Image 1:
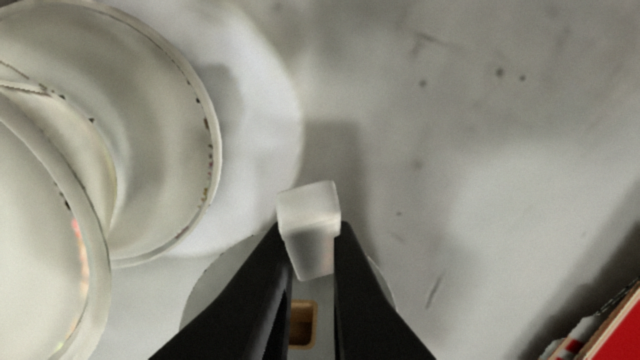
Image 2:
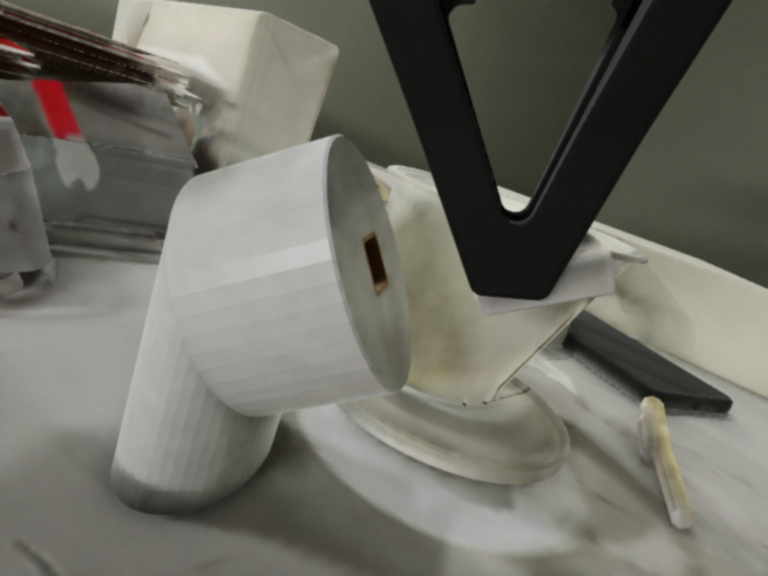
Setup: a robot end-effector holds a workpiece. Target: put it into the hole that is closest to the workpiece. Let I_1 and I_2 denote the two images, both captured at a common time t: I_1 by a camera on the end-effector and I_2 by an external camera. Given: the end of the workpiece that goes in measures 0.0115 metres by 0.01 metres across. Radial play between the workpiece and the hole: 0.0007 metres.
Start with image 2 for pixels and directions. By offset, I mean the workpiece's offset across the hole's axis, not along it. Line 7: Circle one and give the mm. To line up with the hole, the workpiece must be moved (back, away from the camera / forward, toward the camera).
Back, away from the camera, 6.2 mm
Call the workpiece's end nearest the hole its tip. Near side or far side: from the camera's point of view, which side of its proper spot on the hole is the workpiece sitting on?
Near side
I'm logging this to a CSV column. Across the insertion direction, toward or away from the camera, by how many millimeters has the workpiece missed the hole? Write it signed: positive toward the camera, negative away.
6.2
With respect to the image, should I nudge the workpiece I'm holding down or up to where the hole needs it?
up
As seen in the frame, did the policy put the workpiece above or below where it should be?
Below
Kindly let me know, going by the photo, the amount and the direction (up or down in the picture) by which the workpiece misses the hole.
Down, 9.8 mm
